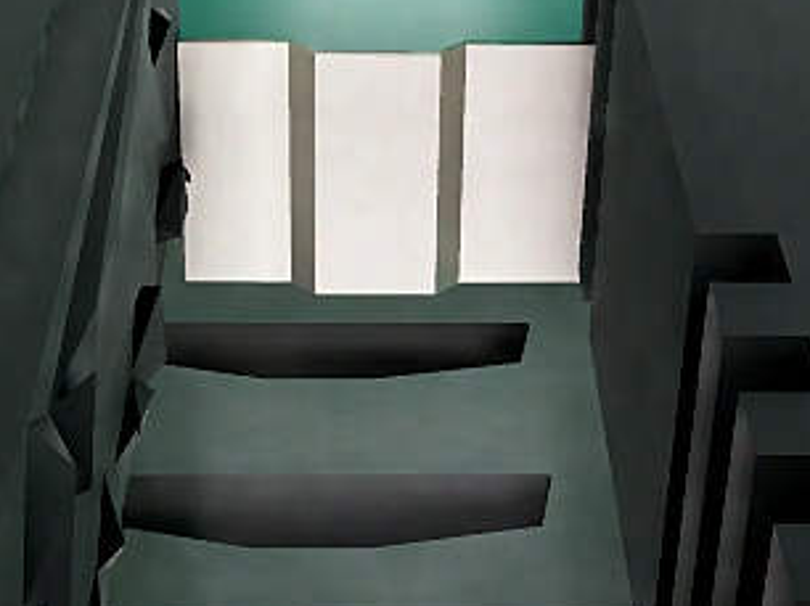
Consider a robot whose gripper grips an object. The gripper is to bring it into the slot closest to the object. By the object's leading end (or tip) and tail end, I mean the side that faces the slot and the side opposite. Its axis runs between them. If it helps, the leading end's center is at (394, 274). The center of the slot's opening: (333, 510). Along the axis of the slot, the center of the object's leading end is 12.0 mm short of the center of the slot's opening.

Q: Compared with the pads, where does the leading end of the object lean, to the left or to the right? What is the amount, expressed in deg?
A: 0°
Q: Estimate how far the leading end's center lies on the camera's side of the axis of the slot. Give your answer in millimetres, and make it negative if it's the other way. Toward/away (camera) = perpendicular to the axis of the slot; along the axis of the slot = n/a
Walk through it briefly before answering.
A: Leading end at (394, 274), slot at (333, 510)
Gap along the axis ≈ 12.0 mm
Pushed straight in, it lands at (390, 518)
Its miss has a component of 8.4 px nearer to the camera
Scale that way ≈ 15.73 px/mm
Offset = 8.4 / 15.73 = 0.5 mm
Answer: 0.5
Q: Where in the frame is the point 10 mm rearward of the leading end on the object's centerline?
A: (397, 42)
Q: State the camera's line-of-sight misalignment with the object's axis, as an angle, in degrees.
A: 59
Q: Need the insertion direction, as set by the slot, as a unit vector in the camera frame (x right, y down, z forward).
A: [-0.02, 0.92, 0.40]
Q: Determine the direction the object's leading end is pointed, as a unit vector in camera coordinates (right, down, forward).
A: [-0.02, 0.92, 0.38]
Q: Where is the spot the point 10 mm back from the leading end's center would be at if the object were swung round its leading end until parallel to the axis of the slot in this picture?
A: (397, 43)
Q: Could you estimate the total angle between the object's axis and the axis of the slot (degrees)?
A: 1
